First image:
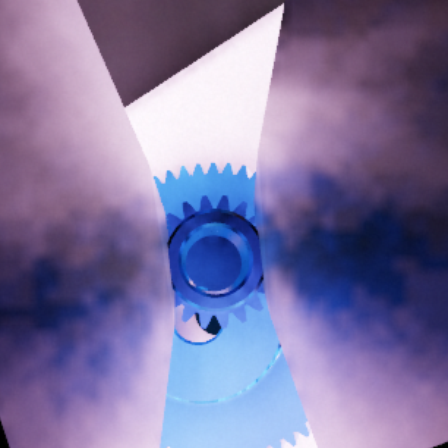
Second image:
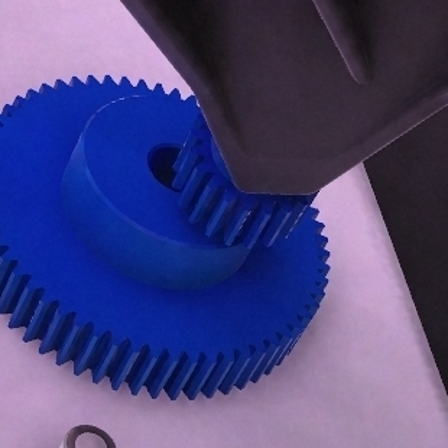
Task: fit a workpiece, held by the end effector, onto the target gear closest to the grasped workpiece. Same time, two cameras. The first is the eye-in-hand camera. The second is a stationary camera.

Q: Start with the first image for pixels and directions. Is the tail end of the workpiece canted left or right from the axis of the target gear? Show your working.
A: Leading end at [213, 263]
20 mm back along its center line: [215, 260]
If it were straight, that would be at [188, 257]
The difference has a component of 26.7 px right
At about 6.54 px/mm, that's 26.7 / 6.54 = 4.1 mm
Its tail end leans asin(4.1 / 20) = 12° that way, so its leading end points left
Final answer: Right
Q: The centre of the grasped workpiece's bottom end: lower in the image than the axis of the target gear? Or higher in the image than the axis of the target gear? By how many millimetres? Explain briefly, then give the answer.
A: Leading end at [213, 263], target gear at [197, 315]
Gap along the axis ≈ 5.2 mm
Pushed straight on, it lands at [218, 264]
Its miss has a component of 51.2 px up in the image
Scale that way ≈ 5.31 px/mm
Offset = 51.2 / 5.31 = 9.6 mm
Final answer: Higher, 9.6 mm
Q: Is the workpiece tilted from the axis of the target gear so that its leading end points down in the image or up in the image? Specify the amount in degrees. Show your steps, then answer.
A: Leading end at [213, 263]
20 mm back along its center line: [215, 260]
If it were straight, that would be at [188, 257]
The difference has a component of 2.6 px down in the image
At about 6.7 px/mm, that's 2.6 / 6.7 = 0.4 mm
Its tail end leans asin(0.4 / 20) = 1° that way, so its leading end points up in the image
Final answer: Up, 1°
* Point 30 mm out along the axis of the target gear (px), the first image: [152, 323]
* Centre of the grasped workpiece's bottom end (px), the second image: [239, 188]
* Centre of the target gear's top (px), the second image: [179, 168]
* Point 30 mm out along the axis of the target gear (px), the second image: [248, 35]
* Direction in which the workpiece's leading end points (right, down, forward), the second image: [-0.32, 0.52, 0.80]
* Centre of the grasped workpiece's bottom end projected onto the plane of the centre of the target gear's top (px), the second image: [227, 209]
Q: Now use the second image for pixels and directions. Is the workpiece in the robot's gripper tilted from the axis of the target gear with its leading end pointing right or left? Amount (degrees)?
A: 0°
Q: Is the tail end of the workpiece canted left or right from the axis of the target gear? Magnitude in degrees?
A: 0°
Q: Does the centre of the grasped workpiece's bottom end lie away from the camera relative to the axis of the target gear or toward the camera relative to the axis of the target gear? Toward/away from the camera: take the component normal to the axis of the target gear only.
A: Toward
